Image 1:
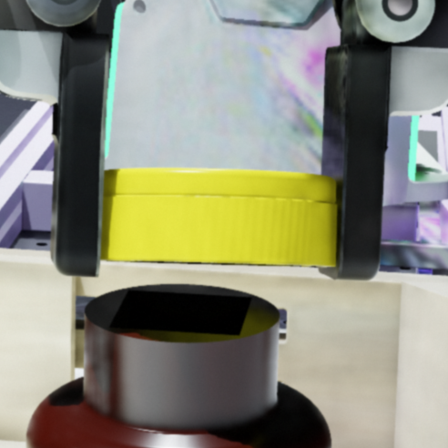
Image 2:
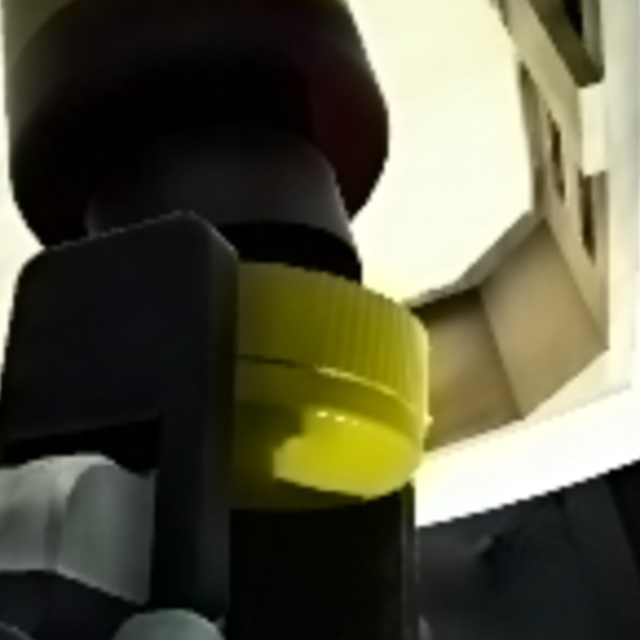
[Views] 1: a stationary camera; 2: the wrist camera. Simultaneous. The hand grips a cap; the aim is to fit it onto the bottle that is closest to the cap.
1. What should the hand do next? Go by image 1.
Tilt the cap's back end 17° toward the camera, pivoting on its leading end. Move the cap 4.9 mm left and 1.9 mm away from the camera. Then guide it straight on.
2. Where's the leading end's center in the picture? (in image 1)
(213, 263)
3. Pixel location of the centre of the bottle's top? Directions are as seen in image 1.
(182, 312)
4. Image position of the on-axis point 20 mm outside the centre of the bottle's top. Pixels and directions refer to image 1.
(185, 193)
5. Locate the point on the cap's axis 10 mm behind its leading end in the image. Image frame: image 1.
(215, 202)
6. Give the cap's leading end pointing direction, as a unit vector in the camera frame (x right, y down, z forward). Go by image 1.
[-0.03, 1.00, -0.02]
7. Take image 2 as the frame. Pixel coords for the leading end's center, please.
(245, 343)
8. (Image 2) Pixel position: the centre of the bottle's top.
(232, 302)
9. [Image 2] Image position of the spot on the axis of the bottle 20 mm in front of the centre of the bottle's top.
(264, 449)
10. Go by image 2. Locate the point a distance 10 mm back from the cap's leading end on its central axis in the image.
(237, 426)
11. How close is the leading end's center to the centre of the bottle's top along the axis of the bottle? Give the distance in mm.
9.0 mm
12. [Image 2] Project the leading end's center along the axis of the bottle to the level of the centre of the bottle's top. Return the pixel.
(231, 278)
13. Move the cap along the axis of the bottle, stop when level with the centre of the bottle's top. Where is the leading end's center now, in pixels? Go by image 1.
(212, 316)
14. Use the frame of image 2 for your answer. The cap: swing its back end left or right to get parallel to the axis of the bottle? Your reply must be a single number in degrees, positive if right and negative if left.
16
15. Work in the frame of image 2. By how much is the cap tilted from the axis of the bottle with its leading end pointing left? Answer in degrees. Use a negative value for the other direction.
-16
